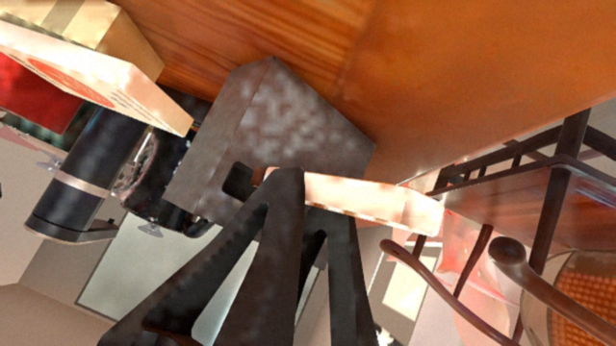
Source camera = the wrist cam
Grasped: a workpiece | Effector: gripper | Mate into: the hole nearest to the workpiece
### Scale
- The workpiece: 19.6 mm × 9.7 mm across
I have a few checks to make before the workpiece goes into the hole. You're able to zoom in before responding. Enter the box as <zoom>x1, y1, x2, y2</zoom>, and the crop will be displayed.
<zoom>180, 50, 430, 300</zoom>
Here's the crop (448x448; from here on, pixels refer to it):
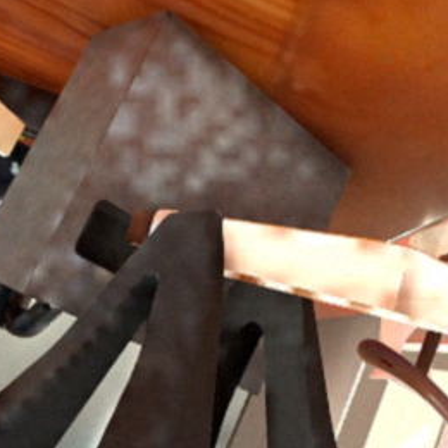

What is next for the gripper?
Twist the workpiece 10° clockwise, as seen from its tail end. Move the workpiece 4.2 mm toward the bottom of the picture and 5.4 mm toward the viewer. Then push it straight in.

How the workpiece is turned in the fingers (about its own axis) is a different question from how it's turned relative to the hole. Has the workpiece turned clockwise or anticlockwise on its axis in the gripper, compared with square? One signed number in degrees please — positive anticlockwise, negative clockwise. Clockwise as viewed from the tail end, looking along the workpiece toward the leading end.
11

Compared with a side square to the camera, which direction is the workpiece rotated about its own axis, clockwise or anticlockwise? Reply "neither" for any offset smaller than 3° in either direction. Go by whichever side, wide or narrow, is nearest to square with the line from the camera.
Clockwise
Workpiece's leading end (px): [159, 235]
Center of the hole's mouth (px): [127, 246]
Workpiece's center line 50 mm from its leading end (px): [321, 269]
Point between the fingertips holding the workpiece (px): [239, 236]
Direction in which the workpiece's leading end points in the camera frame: [-0.63, -0.09, 0.77]
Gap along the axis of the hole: 3.9 mm
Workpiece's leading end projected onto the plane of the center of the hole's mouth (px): [151, 233]
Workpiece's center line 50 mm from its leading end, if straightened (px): [316, 268]
